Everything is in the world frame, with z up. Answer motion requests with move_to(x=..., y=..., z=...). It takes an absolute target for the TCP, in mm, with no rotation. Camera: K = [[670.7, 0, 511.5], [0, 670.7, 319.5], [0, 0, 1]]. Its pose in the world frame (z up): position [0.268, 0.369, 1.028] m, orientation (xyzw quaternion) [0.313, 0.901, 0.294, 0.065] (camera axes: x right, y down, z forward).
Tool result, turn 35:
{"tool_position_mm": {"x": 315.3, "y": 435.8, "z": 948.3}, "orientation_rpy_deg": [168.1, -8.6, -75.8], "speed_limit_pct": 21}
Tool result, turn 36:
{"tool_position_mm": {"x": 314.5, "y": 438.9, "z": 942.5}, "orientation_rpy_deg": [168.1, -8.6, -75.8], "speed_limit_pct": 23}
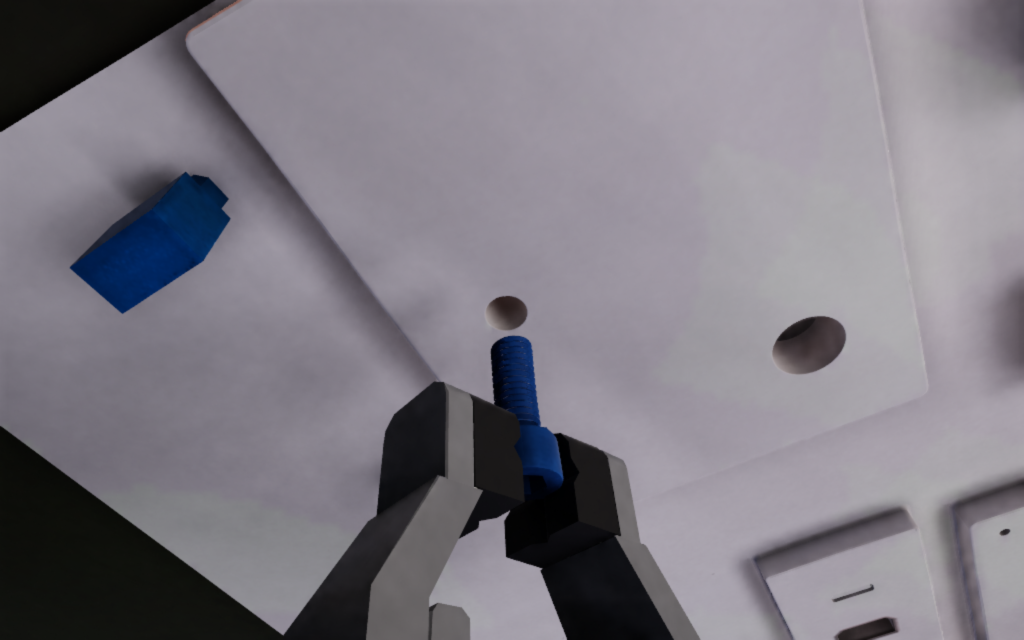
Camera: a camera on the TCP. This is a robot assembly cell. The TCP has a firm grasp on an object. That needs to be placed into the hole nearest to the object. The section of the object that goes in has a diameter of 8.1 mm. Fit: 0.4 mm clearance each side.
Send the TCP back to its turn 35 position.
move_to(x=315.3, y=435.8, z=948.3)
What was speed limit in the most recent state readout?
23%
